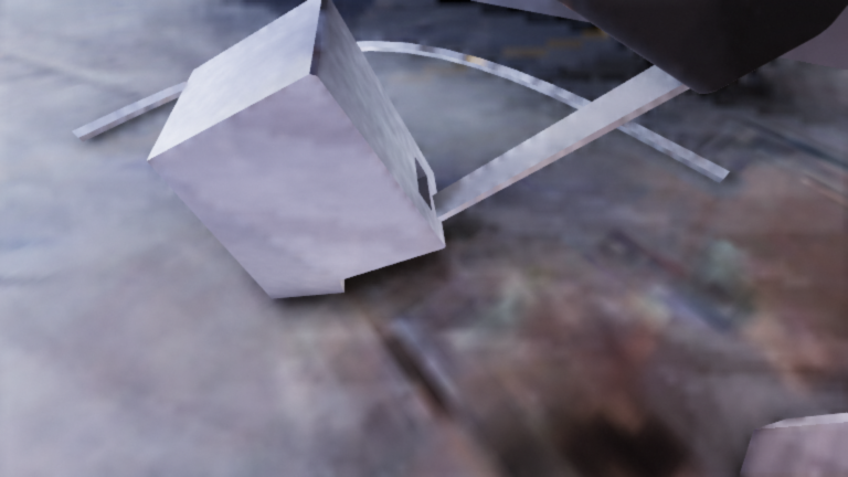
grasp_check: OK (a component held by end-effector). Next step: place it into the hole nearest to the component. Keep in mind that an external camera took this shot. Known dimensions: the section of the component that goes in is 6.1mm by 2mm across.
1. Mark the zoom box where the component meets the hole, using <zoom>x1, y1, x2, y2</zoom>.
<zoom>360, 120, 590, 350</zoom>
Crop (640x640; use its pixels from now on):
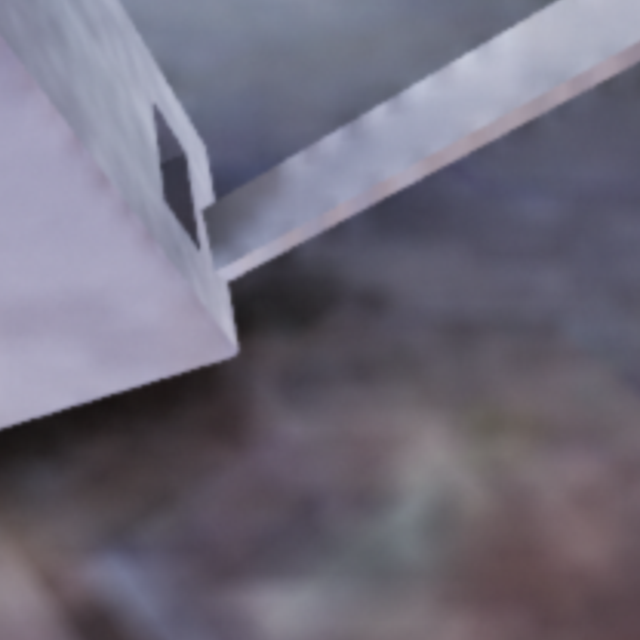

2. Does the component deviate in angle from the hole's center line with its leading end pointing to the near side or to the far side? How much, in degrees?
far side, 10°

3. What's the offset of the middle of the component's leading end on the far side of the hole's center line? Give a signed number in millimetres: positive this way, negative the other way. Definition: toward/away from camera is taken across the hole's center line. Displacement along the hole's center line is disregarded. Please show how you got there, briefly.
Leading end at (214,245), hole at (176,175)
Gap along the axis ≈ 2.6 mm
Pushed straight in, it lands at (184,255)
Its miss has a component of 18.9 px to the near side
Scale that way ≈ 2.88 px/mm
Offset = 18.9 / 2.88 = 6.6 mm
=> -6.6

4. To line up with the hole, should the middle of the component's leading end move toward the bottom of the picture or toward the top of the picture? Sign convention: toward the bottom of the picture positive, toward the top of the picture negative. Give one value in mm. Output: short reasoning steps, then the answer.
Leading end at (214,245), hole at (176,175)
Gap along the axis ≈ 2.6 mm
Pushed straight in, it lands at (184,255)
Its miss has a component of 78.5 px toward the bottom of the picture
Scale that way ≈ 12.15 px/mm
Offset = 78.5 / 12.15 = 6.5 mm
=> -6.5

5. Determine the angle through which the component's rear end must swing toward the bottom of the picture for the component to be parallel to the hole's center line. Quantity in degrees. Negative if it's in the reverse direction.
9

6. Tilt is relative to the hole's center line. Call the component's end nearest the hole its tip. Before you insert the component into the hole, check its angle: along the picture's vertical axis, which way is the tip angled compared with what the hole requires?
Down
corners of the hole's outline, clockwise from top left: (151,97), (186,153), (200,253), (164,200)
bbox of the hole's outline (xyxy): [151, 97, 200, 253]
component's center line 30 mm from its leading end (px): (595,38)
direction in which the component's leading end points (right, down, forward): [-0.80, 0.40, 0.45]
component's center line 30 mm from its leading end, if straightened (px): (611,107)
